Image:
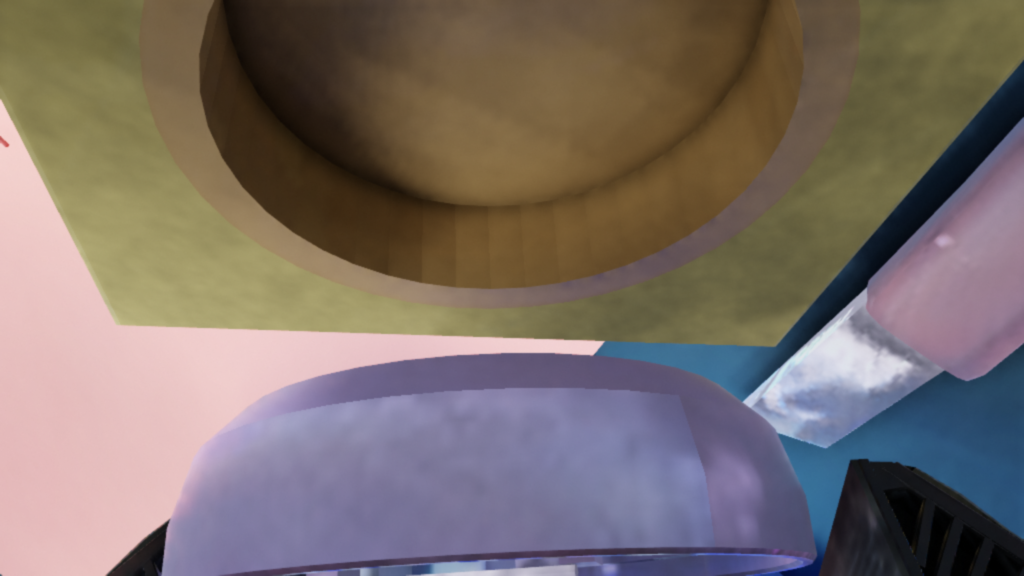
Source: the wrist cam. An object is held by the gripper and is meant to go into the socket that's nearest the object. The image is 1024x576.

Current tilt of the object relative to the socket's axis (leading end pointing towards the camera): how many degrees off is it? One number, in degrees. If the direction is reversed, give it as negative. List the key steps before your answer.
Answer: If it were straight, the object would be seen about 67° from end-on
It's seen about 77° from end-on
Its back end leans 77 - 67 = 10° further from the camera, so its leading end points nearer to the camera
So: 10

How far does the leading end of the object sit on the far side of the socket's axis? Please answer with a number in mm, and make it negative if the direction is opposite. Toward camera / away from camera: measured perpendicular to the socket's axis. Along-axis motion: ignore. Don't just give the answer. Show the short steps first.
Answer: Leading end at (488, 429), socket at (505, 130)
Gap along the axis ≈ 28.1 mm
Pushed straight in, it lands at (481, 229)
Its miss has a component of 97.1 px further from the camera
Scale that way ≈ 5.37 px/mm
Offset = 97.1 / 5.37 = 18.1 mm
So: 18.1

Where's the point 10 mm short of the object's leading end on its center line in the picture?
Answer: (491, 521)

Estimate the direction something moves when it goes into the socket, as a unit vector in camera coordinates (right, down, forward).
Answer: [-0.05, -0.84, 0.55]

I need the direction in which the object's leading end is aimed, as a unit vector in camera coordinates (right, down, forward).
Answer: [-0.05, -0.92, 0.39]

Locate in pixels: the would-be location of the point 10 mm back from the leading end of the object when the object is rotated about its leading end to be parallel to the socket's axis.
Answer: (491, 517)
